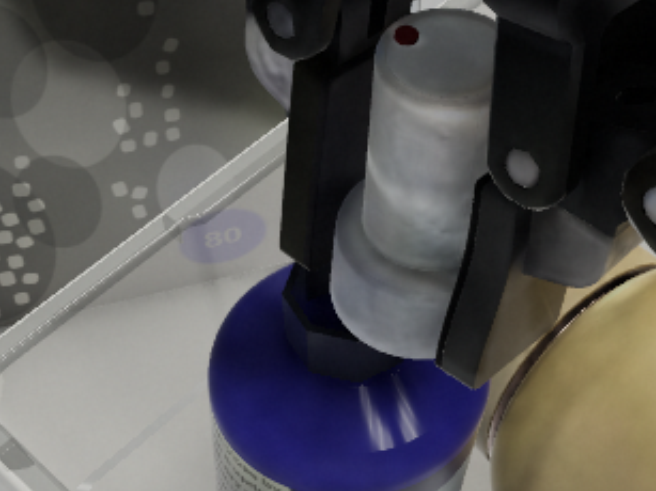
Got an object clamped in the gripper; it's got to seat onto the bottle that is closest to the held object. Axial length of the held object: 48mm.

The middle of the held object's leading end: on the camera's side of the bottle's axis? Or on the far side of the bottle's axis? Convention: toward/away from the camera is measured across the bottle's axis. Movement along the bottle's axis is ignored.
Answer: Camera's side
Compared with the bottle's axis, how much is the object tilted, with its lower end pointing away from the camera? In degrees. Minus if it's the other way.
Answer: -1
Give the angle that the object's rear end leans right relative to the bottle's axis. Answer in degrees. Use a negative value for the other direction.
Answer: 1
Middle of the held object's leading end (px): (420, 288)
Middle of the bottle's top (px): (349, 287)
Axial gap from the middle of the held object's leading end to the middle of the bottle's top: 12 mm
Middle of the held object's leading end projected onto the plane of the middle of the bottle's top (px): (418, 334)
